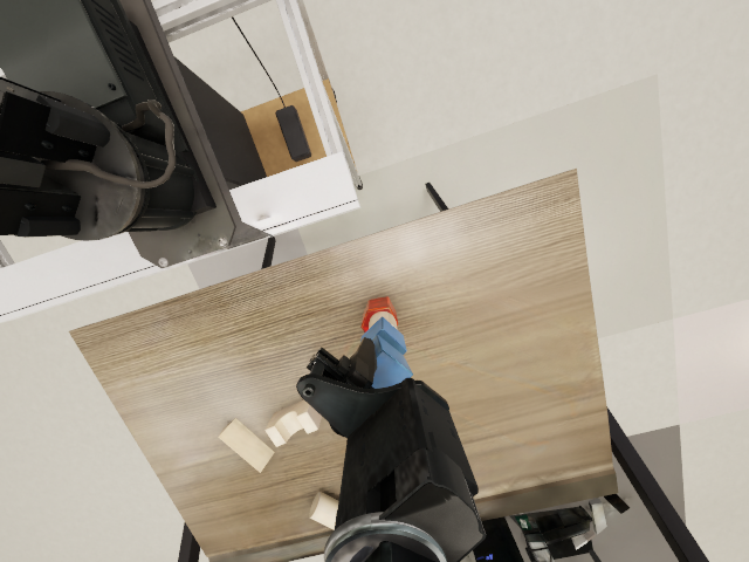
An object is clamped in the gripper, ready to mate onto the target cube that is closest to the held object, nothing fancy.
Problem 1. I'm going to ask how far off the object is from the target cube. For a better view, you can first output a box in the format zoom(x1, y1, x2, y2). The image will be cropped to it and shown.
zoom(340, 300, 460, 420)
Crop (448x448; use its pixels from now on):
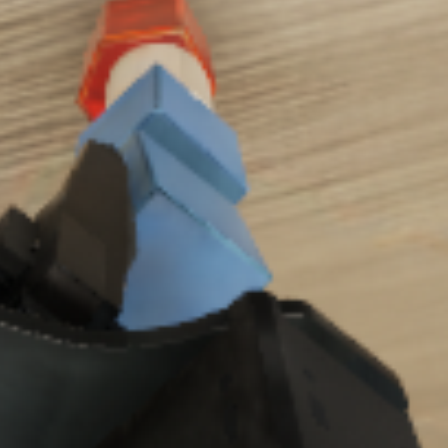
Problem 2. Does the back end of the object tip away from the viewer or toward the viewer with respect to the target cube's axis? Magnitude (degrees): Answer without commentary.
Toward, 3°
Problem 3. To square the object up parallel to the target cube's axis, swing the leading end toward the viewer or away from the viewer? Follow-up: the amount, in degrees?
Toward, 3°
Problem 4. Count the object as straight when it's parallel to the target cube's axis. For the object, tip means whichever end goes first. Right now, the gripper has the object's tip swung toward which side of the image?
Left
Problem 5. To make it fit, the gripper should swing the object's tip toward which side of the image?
Right
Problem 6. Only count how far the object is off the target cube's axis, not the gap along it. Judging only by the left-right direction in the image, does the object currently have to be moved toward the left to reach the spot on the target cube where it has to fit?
No
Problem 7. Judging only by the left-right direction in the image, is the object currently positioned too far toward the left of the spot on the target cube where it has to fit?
Yes
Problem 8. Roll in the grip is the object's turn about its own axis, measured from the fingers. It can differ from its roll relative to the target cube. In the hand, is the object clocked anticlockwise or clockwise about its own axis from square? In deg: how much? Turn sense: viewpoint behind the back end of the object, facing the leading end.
0°
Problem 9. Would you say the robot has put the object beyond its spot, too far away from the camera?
Yes
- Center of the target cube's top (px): [158, 194]
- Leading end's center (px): [141, 219]
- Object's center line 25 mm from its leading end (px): [160, 281]
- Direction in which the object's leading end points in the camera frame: [-0.12, -0.16, 0.98]
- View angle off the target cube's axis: 29°
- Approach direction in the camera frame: [0.02, -0.21, 0.98]
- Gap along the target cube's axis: 5.8 mm
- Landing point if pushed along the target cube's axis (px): [141, 205]
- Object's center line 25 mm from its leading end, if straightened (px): [141, 288]
